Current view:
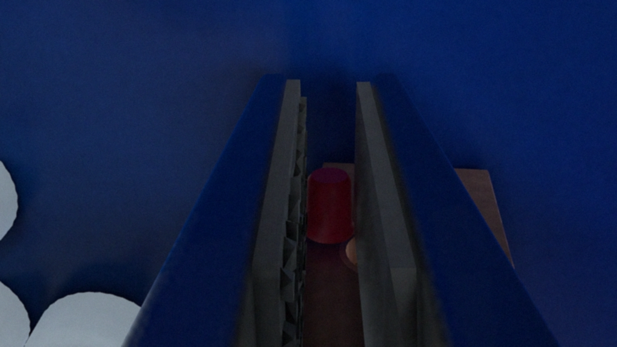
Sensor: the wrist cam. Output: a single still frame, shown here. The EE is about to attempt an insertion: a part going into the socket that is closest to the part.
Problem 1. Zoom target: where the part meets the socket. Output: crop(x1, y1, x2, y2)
crop(170, 87, 430, 347)
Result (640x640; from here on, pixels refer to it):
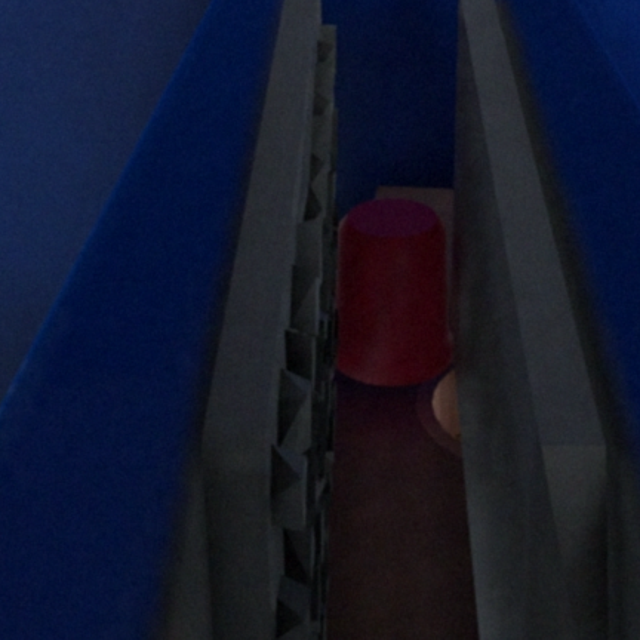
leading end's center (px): (391, 353)
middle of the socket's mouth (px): (518, 403)
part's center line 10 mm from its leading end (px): (392, 217)
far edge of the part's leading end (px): (394, 322)
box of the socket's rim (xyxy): [433, 354, 605, 459]
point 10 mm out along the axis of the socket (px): (524, 279)
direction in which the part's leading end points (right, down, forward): [0.01, 0.90, 0.43]
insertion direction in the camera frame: [0.02, 0.87, 0.49]
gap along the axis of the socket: 4.3 mm
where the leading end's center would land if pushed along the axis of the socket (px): (391, 405)

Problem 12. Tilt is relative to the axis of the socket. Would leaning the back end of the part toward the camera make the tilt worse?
No

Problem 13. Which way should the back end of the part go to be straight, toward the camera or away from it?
Toward the camera, by 4°.
